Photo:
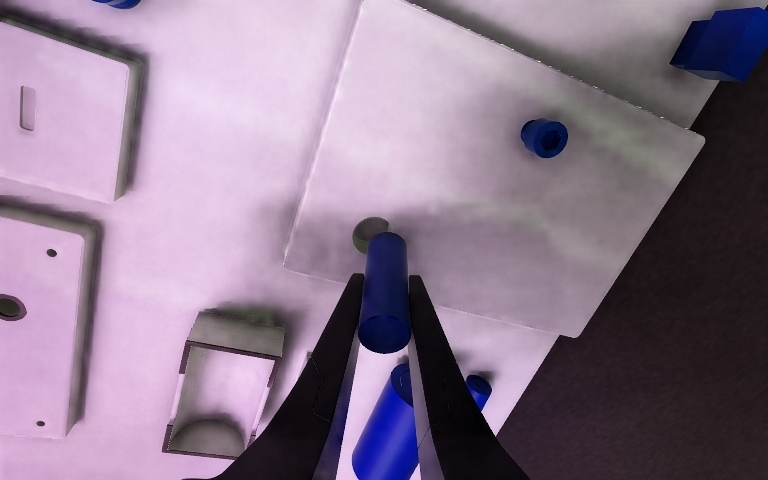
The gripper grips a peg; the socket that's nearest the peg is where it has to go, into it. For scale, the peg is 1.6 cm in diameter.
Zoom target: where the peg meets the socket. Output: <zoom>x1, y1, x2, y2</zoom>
<zoom>290, 170, 500, 380</zoom>
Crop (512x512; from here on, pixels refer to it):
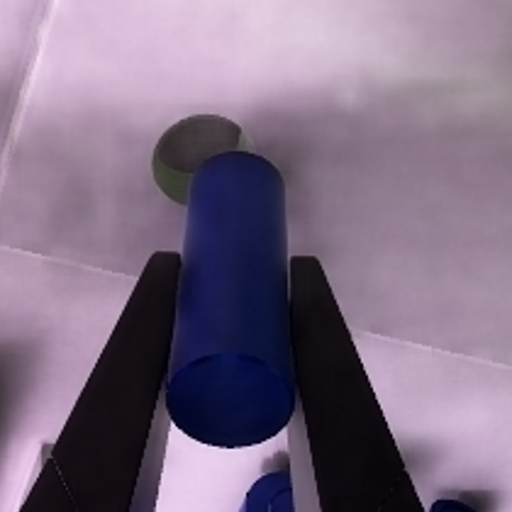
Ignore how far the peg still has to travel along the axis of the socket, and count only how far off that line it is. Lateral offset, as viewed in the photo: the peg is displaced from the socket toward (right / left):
Right
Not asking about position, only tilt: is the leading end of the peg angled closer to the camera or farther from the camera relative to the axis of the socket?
closer
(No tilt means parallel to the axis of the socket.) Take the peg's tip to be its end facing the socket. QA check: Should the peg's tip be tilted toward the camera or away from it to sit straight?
The tip should be tilted 3° away from the camera.
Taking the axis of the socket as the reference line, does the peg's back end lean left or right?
left
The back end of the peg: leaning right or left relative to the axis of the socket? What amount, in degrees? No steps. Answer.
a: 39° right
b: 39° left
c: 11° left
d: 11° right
c
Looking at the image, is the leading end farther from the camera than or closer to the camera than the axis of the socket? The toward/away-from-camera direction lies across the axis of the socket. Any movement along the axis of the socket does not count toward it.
farther
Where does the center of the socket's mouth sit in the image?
(203, 162)
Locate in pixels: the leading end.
(237, 191)
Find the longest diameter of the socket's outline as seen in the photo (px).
102
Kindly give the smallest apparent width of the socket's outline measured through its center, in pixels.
91
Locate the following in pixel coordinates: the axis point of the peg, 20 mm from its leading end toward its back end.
(234, 263)
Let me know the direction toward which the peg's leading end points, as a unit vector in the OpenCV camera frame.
[0.02, -0.52, 0.85]
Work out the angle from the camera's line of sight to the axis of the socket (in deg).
26
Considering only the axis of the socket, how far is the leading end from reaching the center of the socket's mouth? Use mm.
2.6 mm
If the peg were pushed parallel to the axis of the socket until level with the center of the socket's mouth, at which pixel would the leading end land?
(234, 184)
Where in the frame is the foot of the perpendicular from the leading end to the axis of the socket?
(205, 168)
